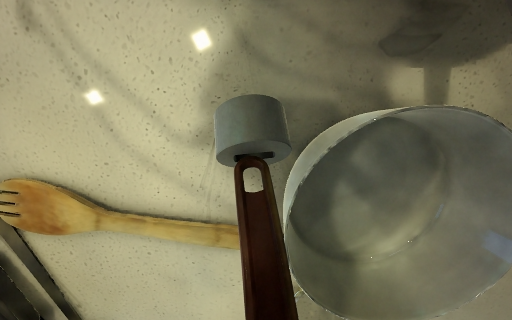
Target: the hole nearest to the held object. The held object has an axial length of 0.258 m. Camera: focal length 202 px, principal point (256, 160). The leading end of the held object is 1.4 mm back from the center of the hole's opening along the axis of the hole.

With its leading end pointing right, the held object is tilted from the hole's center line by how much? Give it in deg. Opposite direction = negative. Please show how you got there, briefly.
Leading end at (249, 157)
50 mm back along its center line: (261, 246)
If it were straight, that would be at (259, 248)
The difference has a component of 1.8 px right
At about 2.05 px/mm, that's 1.8 / 2.05 = 0.9 mm
Its tail end leans asin(0.9 / 50) = 1° that way, so its leading end points left
So: -1
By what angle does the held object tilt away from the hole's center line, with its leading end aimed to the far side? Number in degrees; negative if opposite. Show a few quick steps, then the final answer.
If it were straight, the held object would be seen about 70° from end-on
It's seen about 56° from end-on
Its tail end leans 70 - 56 = 14° to the near side, so its leading end points to the far side
So: +14
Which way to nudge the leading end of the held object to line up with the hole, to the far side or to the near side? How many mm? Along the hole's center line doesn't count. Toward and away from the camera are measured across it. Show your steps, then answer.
Leading end at (249, 157), hole at (254, 156)
Gap along the axis ≈ 1.4 mm
Pushed straight in, it lands at (249, 155)
Its miss has a component of 1.6 px to the near side
Scale that way ≈ 0.58 px/mm
Offset = 1.6 / 0.58 = 2.8 mm
So: 2.8 mm to the far side
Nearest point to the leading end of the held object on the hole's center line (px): (254, 158)
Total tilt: 14 deg
